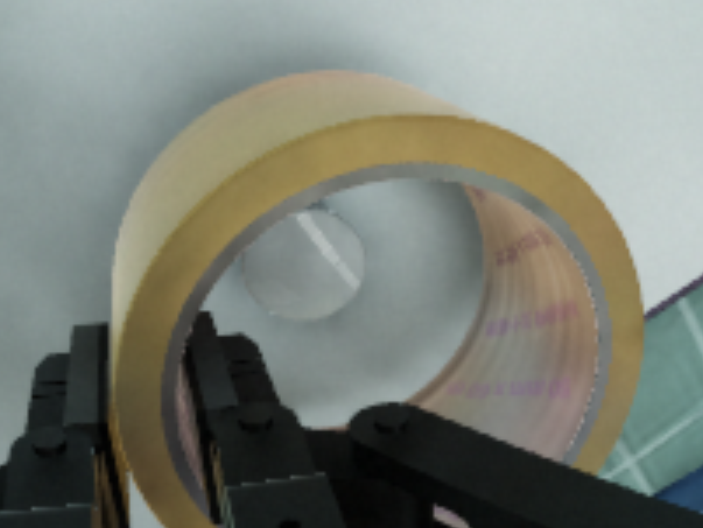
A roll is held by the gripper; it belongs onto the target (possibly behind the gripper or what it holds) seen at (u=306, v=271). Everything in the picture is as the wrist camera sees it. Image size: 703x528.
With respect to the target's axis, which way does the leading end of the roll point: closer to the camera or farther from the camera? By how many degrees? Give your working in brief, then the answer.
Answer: Leading end at [328, 281]
50 mm back along its center line: [390, 376]
If it were straight, that would be at [366, 408]
The difference has a component of 22.3 px closer to the camera
At about 4.57 px/mm, that's 22.3 / 4.57 = 4.9 mm
Its back end leans asin(4.9 / 50) = 6° that way, so its leading end points farther from the camera
Answer: 6° farther
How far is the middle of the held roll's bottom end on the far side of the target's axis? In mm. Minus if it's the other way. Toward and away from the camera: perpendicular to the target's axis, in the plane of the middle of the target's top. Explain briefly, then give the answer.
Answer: Leading end at [328, 281], target at [306, 271]
Gap along the axis ≈ 8.1 mm
Pushed straight on, it lands at [323, 265]
Its miss has a component of 1.8 px closer to the camera
Scale that way ≈ 3.83 px/mm
Offset = 1.8 / 3.83 = 0.5 mm
Answer: -0.5
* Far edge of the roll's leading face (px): [377, 451]
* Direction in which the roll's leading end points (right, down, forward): [-0.26, -0.11, 0.96]
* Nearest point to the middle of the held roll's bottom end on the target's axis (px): [310, 288]
